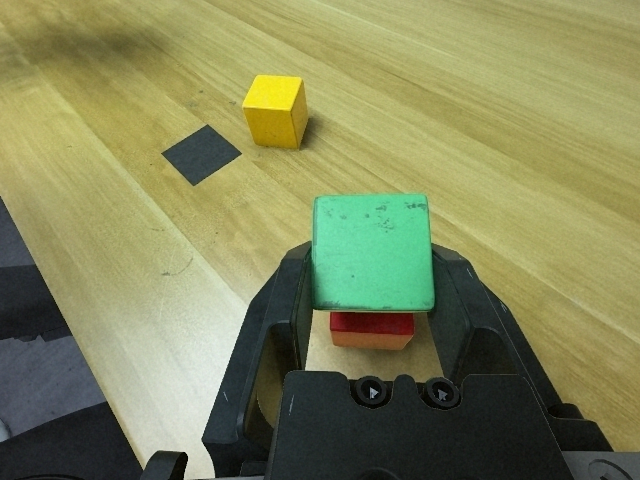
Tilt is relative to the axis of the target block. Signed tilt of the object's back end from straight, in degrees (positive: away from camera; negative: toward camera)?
-15°
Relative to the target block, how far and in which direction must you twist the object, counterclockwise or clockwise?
Twist it 2° clockwise.
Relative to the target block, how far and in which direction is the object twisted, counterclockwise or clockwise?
It's twisted 2° counterclockwise.
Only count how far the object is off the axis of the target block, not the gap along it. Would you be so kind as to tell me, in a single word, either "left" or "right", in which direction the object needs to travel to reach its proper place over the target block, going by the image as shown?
right
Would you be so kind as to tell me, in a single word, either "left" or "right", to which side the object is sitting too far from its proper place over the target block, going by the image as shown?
left
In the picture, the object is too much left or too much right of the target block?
Too much left
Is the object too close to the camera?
No.
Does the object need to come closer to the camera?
Yes.
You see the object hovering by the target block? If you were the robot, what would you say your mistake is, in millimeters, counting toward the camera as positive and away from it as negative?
-4.8 mm
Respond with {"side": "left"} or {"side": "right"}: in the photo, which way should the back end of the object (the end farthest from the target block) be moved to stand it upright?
{"side": "left"}
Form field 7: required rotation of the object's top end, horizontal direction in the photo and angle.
Left, 2°
